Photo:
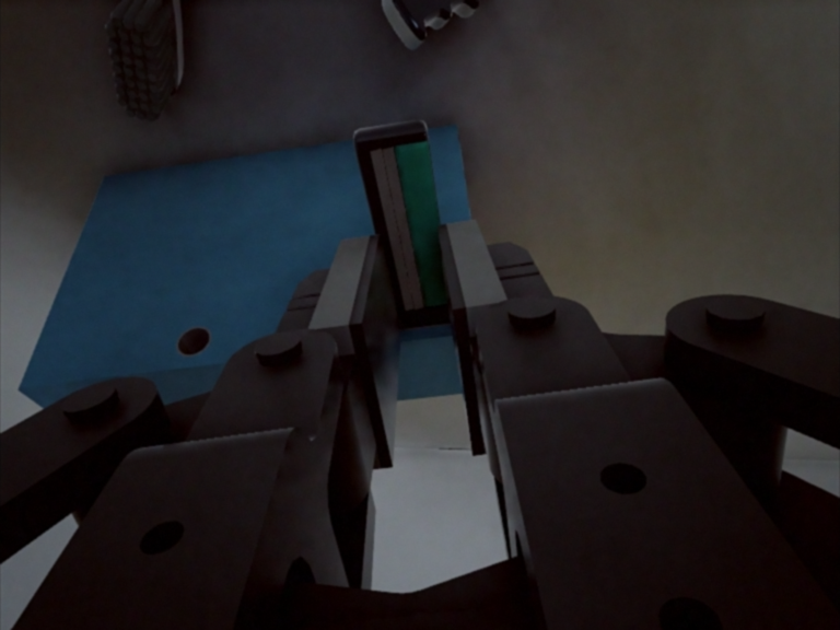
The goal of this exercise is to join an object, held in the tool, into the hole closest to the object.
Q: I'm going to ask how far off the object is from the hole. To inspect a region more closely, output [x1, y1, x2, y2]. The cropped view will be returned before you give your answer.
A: [290, 170, 510, 390]
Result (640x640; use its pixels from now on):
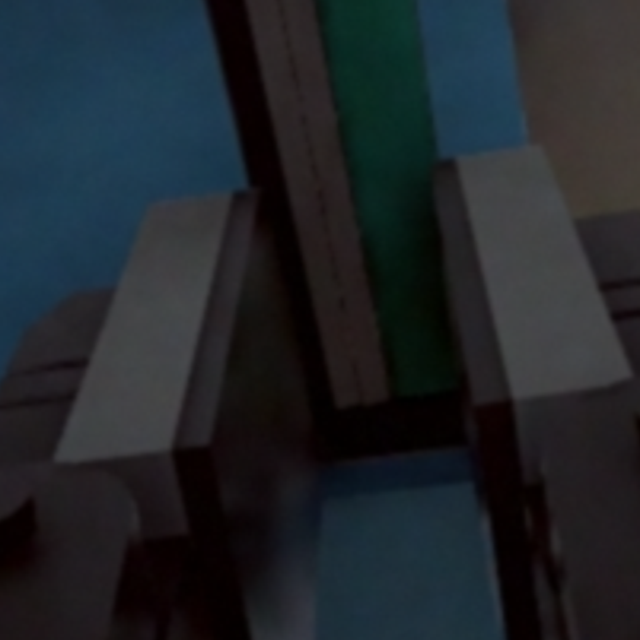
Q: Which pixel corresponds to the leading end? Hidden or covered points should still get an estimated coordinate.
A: (388, 402)
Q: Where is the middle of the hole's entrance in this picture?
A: (389, 415)
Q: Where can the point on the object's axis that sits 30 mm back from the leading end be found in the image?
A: (316, 24)
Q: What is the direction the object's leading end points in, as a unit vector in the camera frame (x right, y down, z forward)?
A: [0.14, 0.69, 0.71]
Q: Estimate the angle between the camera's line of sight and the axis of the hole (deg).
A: 37 deg
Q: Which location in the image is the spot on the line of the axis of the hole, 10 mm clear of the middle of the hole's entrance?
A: (369, 322)
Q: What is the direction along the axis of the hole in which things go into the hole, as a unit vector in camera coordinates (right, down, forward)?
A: [0.13, 0.59, 0.80]
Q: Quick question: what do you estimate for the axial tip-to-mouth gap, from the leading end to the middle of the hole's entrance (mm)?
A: 1 mm
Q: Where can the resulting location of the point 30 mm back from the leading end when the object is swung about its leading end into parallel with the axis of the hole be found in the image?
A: (316, 69)
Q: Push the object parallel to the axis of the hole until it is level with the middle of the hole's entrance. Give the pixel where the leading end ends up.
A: (390, 411)
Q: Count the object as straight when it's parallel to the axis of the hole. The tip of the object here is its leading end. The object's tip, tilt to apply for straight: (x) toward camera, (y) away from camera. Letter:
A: y
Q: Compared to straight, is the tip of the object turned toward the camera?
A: Yes
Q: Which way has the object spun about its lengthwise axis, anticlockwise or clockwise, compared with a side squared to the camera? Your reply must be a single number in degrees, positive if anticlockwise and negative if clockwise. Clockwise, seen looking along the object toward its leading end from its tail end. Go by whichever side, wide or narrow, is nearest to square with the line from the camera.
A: -4
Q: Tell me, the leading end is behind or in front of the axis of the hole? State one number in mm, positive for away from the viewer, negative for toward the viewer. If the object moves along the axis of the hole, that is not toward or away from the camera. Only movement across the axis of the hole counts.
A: 0
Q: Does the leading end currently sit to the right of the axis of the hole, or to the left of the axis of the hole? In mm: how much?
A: 0 mm
